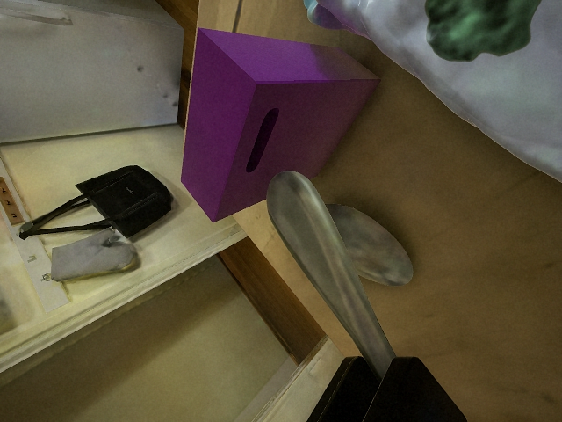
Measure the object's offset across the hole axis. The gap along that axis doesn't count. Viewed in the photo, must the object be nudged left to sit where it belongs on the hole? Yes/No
No
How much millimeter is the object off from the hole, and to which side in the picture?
5 mm to the left
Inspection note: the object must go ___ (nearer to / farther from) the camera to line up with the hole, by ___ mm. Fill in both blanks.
Nearer to, 9 mm
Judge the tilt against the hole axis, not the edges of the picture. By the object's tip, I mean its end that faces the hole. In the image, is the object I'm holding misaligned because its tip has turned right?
Yes
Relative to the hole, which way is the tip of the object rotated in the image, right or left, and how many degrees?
Right, 12 degrees
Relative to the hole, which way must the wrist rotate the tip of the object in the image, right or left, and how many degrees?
Left, 12 degrees
